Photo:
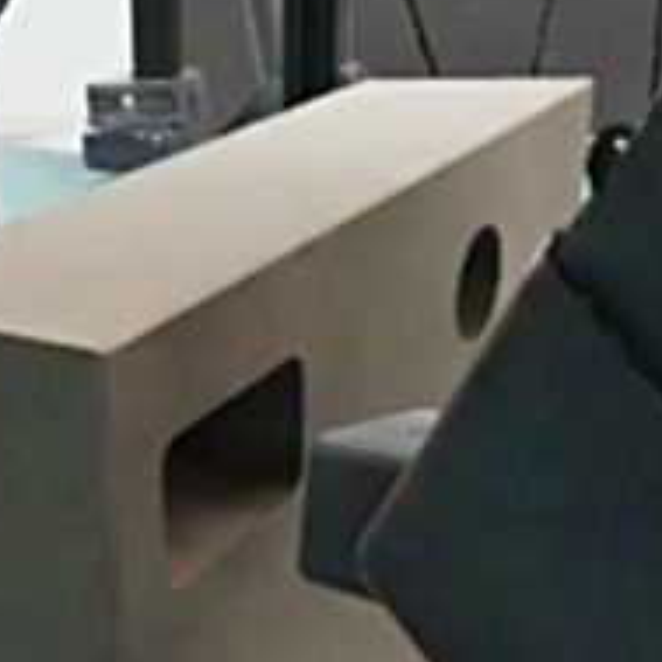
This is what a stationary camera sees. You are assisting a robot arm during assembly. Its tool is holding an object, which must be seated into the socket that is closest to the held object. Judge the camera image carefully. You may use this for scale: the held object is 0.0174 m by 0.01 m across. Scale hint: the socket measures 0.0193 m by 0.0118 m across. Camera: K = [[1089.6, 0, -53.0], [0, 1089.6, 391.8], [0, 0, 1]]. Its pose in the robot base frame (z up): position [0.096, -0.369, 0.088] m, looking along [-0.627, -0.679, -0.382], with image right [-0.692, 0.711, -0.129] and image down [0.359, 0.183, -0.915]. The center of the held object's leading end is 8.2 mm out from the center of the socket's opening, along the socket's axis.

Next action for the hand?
Swing the object's back end 2 degrees farther from the camera, pivoting on its leading end. Roll it 15 degrees counterclockwise, as seen from its back end. Shift the object 2 mm closer to the camera. Then guide it straight in.
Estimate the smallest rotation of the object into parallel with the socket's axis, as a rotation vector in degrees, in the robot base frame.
[-3, 0, 1]
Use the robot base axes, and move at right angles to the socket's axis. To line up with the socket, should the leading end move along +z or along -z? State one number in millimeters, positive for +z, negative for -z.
0
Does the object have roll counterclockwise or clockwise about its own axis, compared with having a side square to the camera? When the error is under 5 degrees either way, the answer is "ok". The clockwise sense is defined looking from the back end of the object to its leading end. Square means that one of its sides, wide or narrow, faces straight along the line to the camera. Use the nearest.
Counterclockwise
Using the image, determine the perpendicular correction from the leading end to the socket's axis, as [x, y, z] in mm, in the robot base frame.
[1.7, 0.0, 0.4]
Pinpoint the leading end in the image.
[358, 489]
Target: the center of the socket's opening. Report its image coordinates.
[239, 467]
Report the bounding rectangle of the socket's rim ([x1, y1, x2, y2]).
[159, 347, 303, 599]
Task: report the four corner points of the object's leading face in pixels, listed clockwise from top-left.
[301, 433], [421, 405], [406, 535], [287, 585]
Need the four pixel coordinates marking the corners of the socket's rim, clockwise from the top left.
[159, 445], [303, 347], [303, 485], [168, 599]
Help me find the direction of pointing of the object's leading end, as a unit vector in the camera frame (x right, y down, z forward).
[-0.69, -0.15, 0.71]
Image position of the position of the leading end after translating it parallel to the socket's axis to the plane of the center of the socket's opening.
[251, 462]
